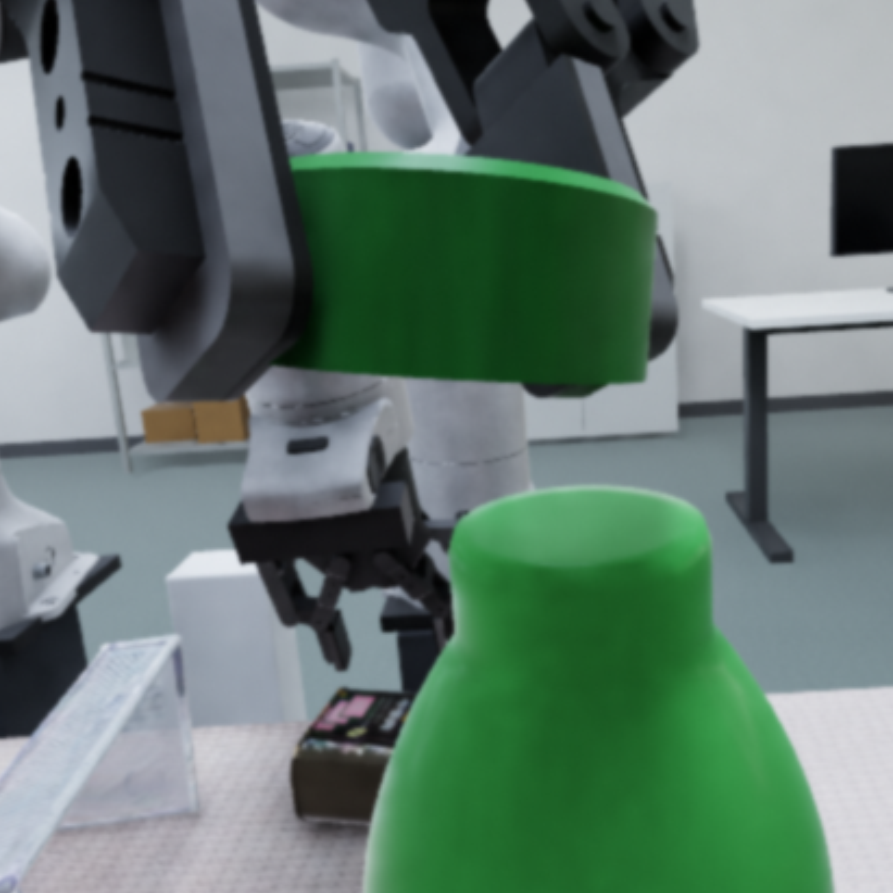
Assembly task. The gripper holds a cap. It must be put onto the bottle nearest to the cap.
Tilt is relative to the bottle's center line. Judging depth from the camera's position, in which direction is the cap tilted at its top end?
Away from the camera's position
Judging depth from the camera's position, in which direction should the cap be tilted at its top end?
Toward the camera's position
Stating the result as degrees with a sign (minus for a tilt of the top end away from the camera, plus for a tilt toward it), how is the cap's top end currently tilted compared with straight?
-6°
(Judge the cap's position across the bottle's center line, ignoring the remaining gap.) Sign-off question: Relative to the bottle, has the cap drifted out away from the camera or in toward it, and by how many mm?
In toward the camera, 18.6 mm
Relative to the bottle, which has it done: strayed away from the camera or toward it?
toward
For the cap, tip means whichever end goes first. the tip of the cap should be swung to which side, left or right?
right
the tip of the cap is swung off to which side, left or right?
left
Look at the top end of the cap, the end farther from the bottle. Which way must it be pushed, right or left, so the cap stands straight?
Left
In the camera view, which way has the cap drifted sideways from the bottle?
To the left
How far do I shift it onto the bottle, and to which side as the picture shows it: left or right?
13.5 mm to the right
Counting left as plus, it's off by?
13.5 mm
